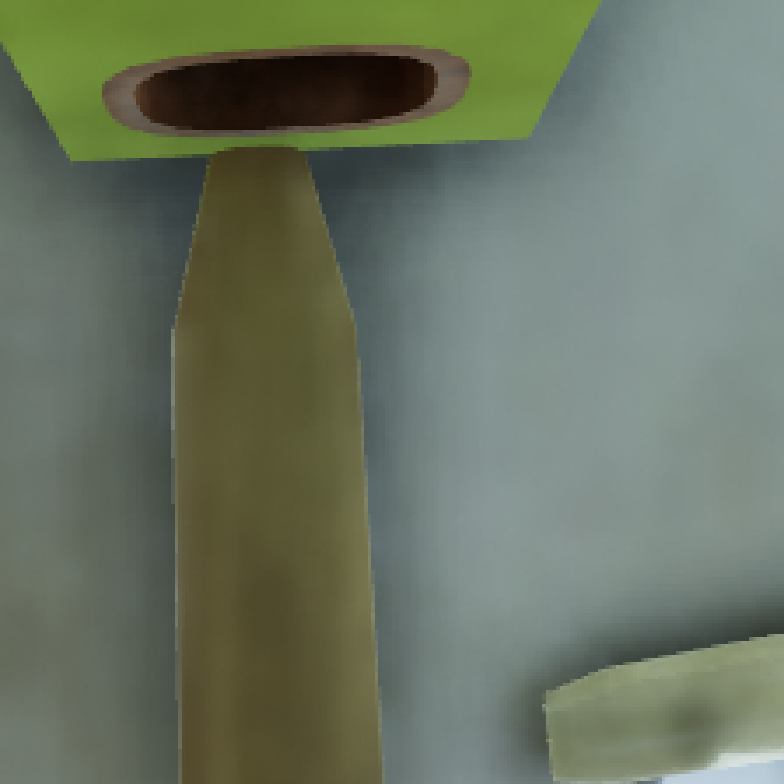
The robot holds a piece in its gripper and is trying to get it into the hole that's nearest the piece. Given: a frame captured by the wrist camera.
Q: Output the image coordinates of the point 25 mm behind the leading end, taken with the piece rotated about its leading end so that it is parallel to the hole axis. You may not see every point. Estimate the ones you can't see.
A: (280, 666)

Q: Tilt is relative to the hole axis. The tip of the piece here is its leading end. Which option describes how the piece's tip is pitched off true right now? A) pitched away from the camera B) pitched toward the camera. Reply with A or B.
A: A

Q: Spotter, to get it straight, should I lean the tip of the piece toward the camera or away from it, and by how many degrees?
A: Toward the camera, 4°

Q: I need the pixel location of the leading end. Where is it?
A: (257, 162)

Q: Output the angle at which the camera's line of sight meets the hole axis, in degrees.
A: 73 deg

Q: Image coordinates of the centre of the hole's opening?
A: (286, 95)

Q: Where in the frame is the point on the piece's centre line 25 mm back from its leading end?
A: (277, 668)

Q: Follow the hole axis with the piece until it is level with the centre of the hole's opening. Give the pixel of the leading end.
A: (255, 114)

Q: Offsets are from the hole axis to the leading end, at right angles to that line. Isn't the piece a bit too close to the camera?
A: No
